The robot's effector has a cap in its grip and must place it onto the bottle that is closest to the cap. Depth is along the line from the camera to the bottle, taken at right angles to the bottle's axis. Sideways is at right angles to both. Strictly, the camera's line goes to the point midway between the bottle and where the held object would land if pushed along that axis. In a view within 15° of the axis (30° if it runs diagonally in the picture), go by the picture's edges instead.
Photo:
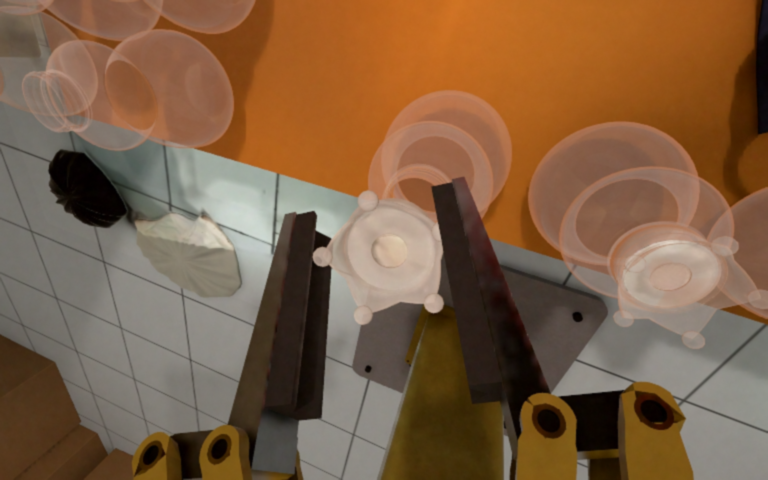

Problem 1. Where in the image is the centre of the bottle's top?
(414, 208)
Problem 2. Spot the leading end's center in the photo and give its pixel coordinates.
(393, 240)
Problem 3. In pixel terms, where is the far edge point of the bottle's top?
(398, 235)
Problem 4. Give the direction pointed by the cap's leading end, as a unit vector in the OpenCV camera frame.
[0.13, -0.29, 0.95]
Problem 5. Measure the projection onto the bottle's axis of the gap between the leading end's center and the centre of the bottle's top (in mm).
31
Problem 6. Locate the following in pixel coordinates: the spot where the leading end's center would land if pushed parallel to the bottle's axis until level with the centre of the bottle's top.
(409, 215)
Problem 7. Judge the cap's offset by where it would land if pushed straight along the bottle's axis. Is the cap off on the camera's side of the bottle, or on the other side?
the other side
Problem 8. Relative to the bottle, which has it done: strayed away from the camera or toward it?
away
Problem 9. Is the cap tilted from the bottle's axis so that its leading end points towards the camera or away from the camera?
Away
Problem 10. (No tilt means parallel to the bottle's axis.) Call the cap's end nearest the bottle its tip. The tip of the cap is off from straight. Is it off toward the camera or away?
away
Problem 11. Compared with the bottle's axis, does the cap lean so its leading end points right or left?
Left
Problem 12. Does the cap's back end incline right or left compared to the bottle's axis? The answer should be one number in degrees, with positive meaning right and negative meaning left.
4
